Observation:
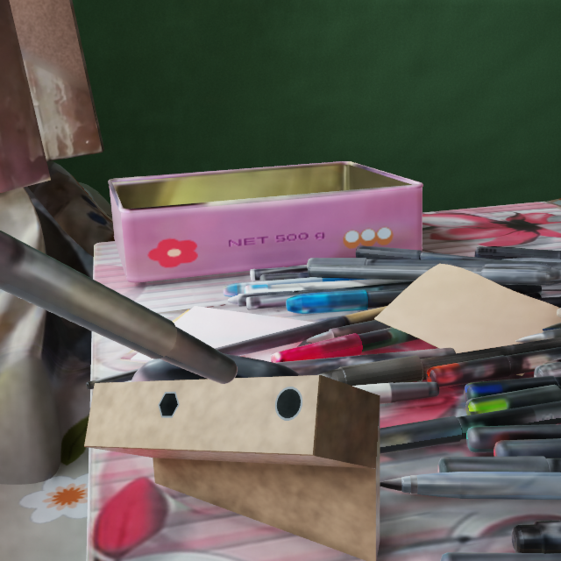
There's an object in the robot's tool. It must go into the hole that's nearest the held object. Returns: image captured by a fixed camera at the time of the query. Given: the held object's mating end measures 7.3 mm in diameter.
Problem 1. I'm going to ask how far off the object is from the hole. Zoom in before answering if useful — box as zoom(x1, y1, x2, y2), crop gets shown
zoom(120, 280, 350, 510)
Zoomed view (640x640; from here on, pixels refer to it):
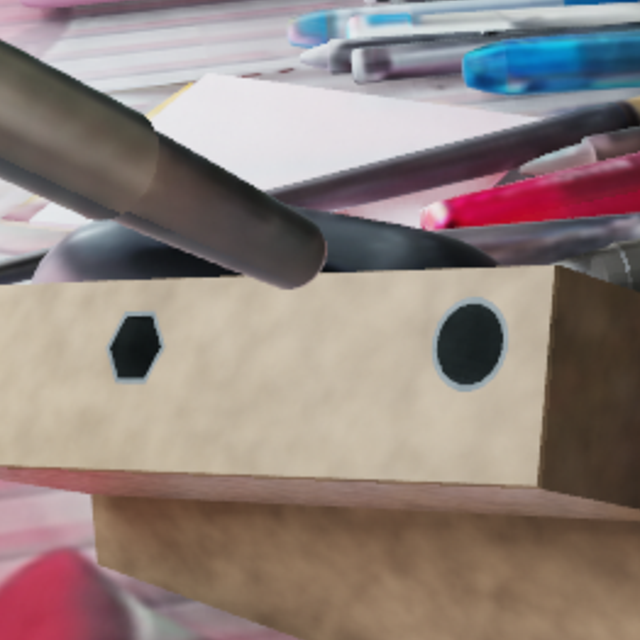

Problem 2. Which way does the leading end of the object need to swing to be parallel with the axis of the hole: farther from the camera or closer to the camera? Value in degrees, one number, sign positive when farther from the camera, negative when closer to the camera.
-2.8

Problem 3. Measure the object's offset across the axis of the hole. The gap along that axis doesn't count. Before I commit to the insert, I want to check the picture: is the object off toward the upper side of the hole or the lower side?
It's off toward the upper side in the picture.

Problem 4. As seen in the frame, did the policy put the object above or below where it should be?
Above

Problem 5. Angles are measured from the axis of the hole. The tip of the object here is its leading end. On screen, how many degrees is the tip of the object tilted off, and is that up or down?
5.9°, down

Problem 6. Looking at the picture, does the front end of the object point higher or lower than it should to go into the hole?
lower
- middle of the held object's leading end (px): (302, 258)
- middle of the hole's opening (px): (469, 344)
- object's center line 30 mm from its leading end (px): (77, 147)
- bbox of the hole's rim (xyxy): [436, 303, 503, 385]
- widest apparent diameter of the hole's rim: 83 px
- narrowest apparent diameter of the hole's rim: 65 px
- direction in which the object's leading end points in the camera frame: [0.53, 0.38, 0.76]
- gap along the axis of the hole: 26 mm
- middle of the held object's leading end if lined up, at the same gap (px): (293, 294)
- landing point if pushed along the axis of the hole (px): (477, 311)
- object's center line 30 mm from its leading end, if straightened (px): (51, 182)
